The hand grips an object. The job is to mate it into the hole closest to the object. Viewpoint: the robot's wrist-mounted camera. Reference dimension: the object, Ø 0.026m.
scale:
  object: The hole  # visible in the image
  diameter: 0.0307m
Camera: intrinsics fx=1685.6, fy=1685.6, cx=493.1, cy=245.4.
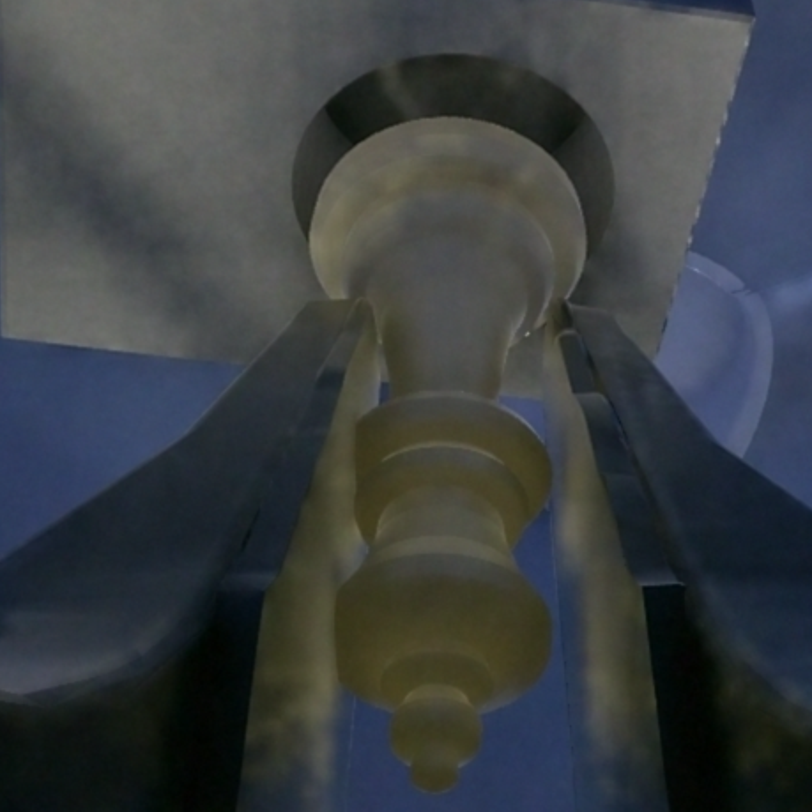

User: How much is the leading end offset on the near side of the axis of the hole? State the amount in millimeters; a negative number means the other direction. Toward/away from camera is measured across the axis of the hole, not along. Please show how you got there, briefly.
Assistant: Leading end at [448, 227], hole at [453, 193]
Gap along the axis ≈ 1.0 mm
Pushed straight in, it lands at [448, 221]
Its miss has a component of 28.1 px to the far side
Scale that way ≈ 8.48 px/mm
Offset = 28.1 / 8.48 = 3.3 mm
Final answer: -3.3
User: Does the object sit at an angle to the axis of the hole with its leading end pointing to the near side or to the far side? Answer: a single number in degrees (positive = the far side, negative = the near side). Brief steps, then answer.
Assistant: Leading end at [448, 227]
50 mm back along its center line: [437, 647]
If it were straight, that would be at [437, 640]
The difference has a component of 7.1 px to the far side
At about 9.05 px/mm, that's 7.1 / 9.05 = 0.8 mm
Its rear end leans asin(0.8 / 50) = 1° that way, so its leading end points to the near side
Final answer: -1
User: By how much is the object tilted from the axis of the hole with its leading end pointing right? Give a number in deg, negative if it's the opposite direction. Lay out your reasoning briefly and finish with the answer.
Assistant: Leading end at [448, 227]
50 mm back along its center line: [437, 647]
If it were straight, that would be at [437, 640]
The difference has a component of 0.8 px right
At about 13.85 px/mm, that's 0.8 / 13.85 = 0.1 mm
Its rear end leans asin(0.1 / 50) = 0° that way
Final answer: 0
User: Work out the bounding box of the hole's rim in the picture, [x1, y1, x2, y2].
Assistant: [291, 53, 613, 317]
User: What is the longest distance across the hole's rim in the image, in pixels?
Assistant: 323 px
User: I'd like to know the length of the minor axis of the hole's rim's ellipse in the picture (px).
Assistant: 263 px
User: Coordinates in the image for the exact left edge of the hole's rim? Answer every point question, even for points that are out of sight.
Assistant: [291, 188]
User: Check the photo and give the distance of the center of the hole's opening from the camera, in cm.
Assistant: 16.0 cm
